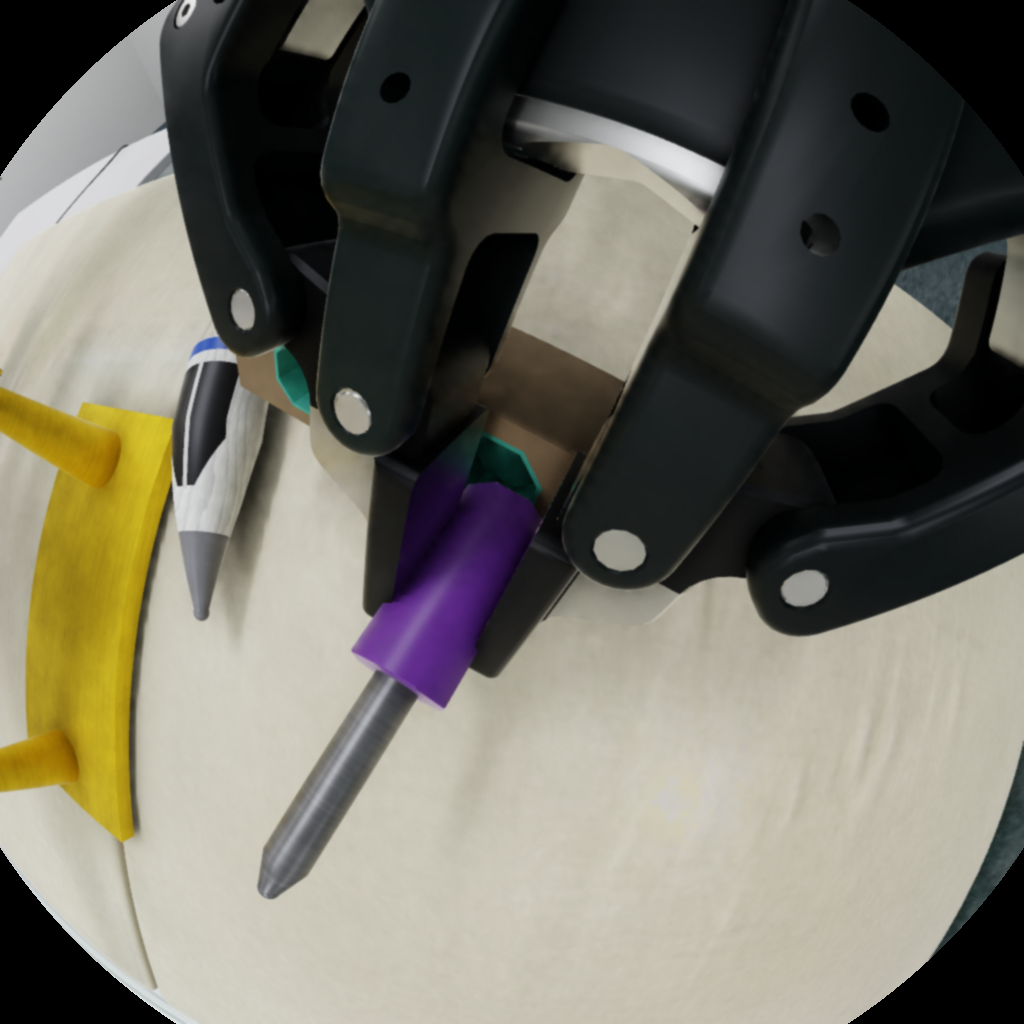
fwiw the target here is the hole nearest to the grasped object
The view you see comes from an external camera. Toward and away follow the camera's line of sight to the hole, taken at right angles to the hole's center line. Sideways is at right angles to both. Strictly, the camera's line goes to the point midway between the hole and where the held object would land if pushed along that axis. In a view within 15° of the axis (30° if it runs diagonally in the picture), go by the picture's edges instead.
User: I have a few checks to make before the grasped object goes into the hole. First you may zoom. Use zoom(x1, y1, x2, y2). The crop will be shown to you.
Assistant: zoom(140, 360, 670, 890)
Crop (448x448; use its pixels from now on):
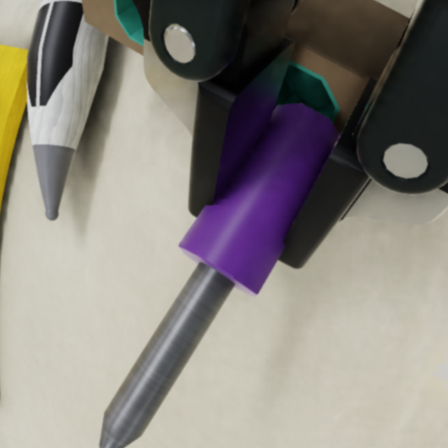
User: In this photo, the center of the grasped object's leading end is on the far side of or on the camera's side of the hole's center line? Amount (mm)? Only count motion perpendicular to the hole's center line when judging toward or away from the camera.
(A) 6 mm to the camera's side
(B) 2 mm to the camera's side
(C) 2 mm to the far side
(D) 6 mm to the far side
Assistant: C
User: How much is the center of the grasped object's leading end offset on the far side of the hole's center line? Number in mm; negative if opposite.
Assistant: +2
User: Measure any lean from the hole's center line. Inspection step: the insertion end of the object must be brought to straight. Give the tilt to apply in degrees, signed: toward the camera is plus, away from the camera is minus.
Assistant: -8°
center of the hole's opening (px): (296, 100)
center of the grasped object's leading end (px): (308, 130)
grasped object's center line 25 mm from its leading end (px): (251, 219)
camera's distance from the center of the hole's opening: 8.4 cm
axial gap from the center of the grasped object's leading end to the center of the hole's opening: 4 mm
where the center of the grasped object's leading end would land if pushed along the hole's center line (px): (314, 119)
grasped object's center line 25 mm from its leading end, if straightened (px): (253, 214)
